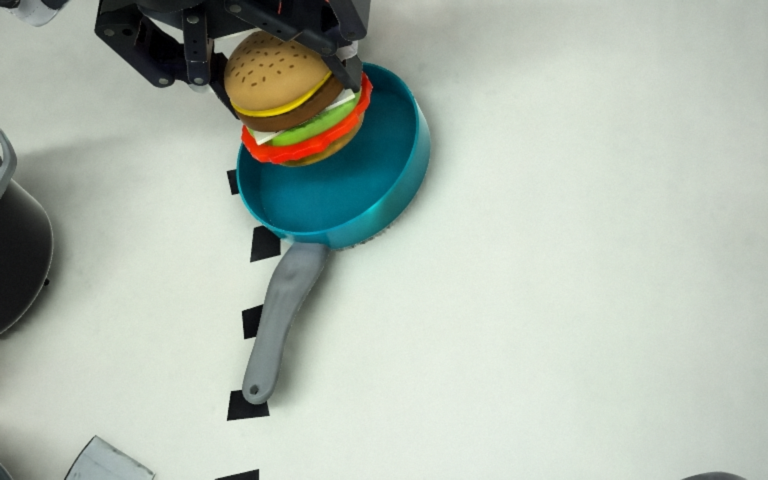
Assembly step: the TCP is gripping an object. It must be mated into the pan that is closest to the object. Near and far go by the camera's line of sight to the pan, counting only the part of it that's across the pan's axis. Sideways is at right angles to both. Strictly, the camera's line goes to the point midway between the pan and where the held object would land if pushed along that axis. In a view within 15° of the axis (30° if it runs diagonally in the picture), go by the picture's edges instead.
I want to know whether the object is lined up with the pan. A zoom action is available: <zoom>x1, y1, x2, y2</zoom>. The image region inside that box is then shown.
<zoom>180, 20, 480, 320</zoom>
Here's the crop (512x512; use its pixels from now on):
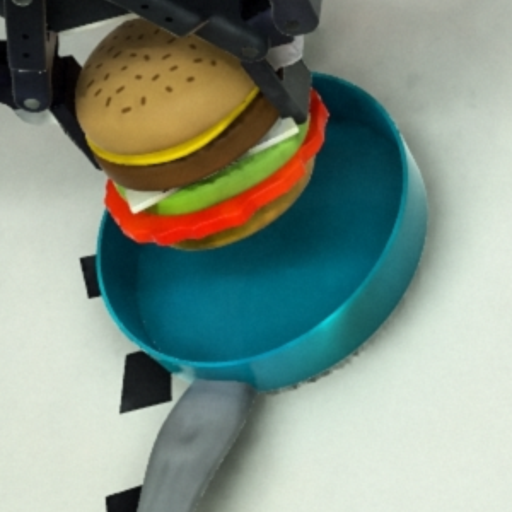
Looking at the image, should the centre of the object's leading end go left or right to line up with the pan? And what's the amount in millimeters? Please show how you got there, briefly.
Lower end at [233, 190], pan at [249, 215]
Gap along the axis ≈ 14.5 mm
Pushed straight in, it lands at [252, 212]
Its miss has a component of 3.9 px right
Scale that way ≈ 3.01 px/mm
Offset = 3.9 / 3.01 = 1.3 mm
So: 1.3 mm left
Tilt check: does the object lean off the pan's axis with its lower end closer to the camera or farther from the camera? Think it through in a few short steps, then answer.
If it were straight, the object would be seen about 42° from end-on
It's seen about 57° from end-on
Its upper end leans 57 - 42 = 15° farther from the camera, so its lower end points closer to the camera
So: closer
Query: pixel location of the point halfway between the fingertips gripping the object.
[213, 134]
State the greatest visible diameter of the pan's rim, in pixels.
334
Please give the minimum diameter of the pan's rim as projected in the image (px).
247
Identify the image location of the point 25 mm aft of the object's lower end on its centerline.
[200, 134]
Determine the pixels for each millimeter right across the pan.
3.0
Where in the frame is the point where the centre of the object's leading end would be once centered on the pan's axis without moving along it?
[230, 192]
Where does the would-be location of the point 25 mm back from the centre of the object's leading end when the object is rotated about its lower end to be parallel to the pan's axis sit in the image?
[199, 149]
